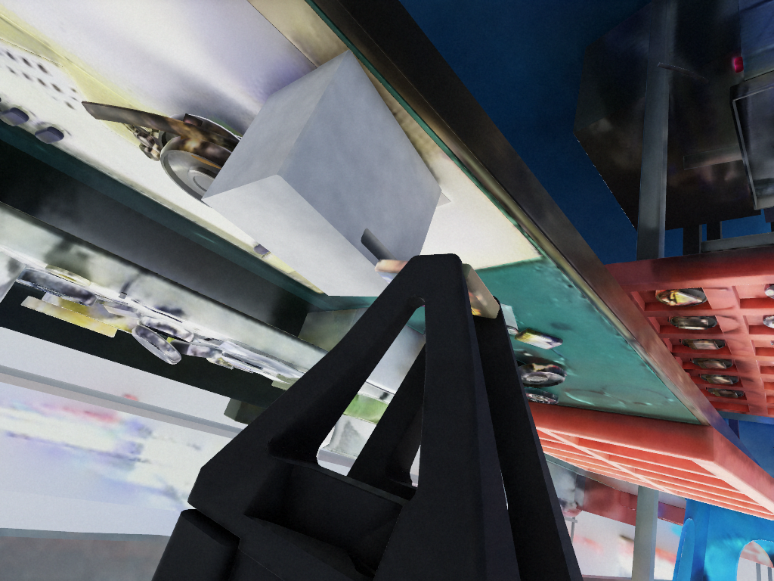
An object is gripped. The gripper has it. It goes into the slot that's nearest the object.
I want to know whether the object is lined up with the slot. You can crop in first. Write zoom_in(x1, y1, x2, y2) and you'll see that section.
zoom_in(310, 190, 500, 380)
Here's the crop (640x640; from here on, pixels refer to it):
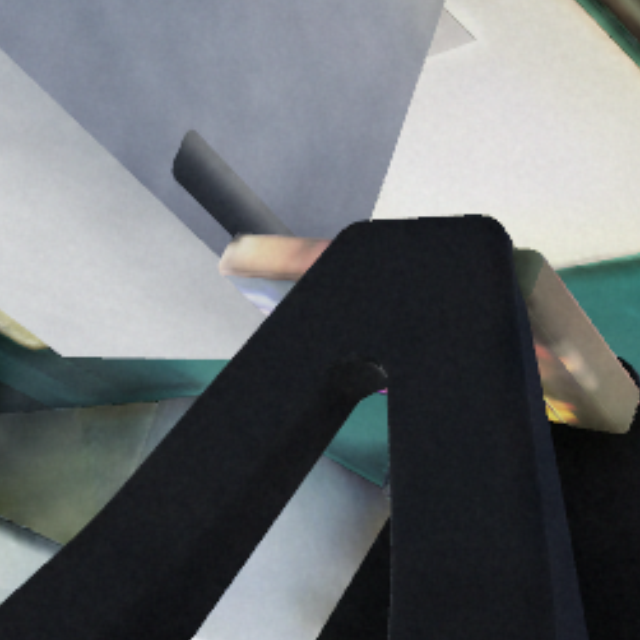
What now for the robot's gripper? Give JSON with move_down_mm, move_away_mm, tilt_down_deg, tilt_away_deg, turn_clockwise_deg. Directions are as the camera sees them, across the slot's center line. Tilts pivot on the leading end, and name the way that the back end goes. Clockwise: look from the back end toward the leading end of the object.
{"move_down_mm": -9.8, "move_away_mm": 2.4, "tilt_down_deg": -5, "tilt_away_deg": 3, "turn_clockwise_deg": 0}
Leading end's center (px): (287, 314)
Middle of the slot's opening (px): (250, 221)
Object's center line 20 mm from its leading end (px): (454, 332)
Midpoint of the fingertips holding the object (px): (500, 295)
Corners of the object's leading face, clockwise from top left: (230, 228), (354, 353), (337, 390), (210, 269)
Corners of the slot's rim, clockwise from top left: (189, 124), (320, 262), (304, 307), (168, 173)
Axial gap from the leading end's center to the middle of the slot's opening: 6.2 mm
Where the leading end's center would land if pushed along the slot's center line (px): (240, 315)
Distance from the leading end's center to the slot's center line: 10.0 mm
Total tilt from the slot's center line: 6.1°
